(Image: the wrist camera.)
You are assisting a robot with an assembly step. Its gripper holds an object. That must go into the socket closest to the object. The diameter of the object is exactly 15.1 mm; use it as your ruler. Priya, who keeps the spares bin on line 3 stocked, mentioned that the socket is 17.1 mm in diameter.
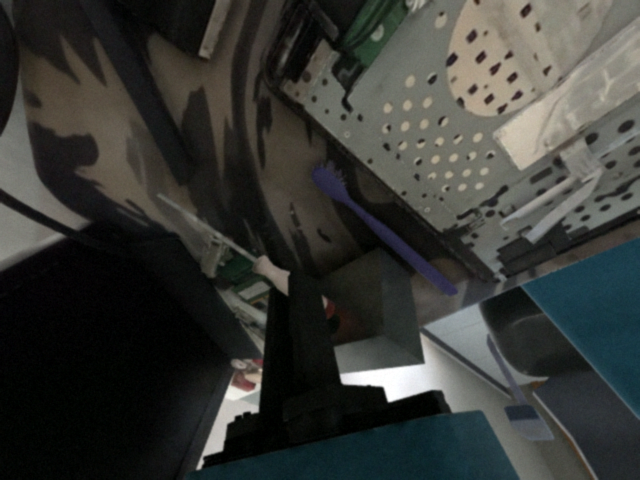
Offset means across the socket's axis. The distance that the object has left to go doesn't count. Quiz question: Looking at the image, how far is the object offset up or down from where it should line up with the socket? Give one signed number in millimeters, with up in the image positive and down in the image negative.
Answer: +7.1 mm
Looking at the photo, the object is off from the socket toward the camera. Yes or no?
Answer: No
